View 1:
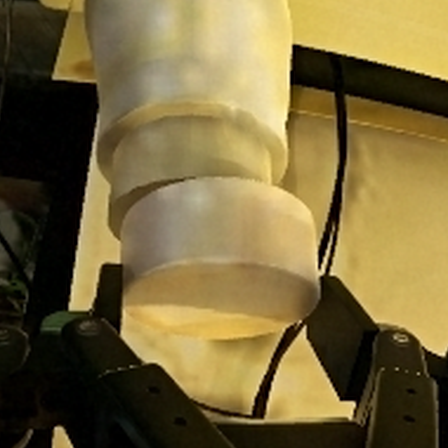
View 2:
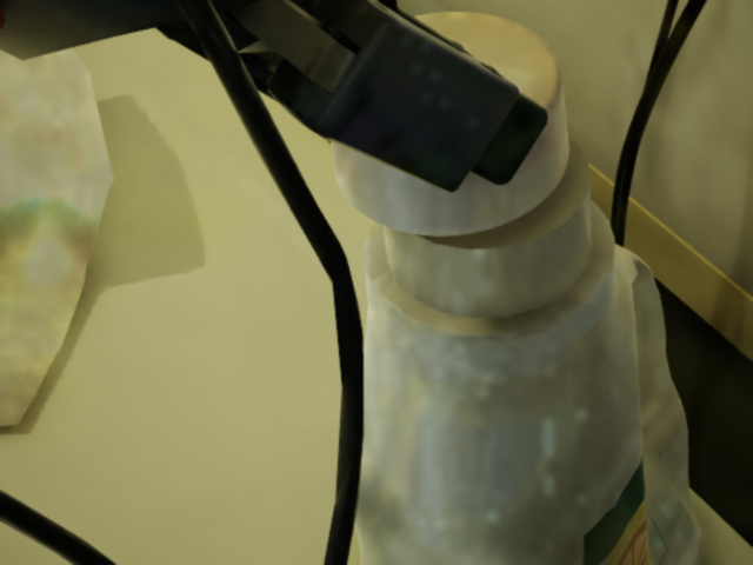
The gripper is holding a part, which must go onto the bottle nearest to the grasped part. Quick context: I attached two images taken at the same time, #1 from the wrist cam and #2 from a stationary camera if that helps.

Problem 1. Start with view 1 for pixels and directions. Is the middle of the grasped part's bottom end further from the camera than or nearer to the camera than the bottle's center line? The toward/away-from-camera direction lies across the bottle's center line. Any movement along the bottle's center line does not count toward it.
nearer
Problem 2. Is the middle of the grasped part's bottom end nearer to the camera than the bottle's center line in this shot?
yes
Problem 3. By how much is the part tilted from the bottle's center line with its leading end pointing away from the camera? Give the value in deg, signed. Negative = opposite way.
1
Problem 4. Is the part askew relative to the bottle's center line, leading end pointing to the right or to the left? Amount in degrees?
left, 1°
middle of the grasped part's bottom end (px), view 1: (218, 230)
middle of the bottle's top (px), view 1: (191, 226)
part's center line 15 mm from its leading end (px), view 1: (218, 272)
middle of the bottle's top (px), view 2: (483, 177)
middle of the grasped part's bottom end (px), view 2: (451, 160)
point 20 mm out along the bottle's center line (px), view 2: (480, 118)
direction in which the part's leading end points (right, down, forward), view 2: [0.11, 0.72, 0.68]
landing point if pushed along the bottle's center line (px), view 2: (452, 169)
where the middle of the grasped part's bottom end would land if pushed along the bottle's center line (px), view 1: (217, 221)
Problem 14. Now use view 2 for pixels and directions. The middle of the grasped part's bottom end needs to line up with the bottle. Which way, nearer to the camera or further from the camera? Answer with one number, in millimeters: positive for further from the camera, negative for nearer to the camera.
-4
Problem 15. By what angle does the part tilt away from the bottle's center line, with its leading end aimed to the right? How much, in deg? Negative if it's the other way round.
1
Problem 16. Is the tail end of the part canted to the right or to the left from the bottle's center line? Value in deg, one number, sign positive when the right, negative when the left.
-1
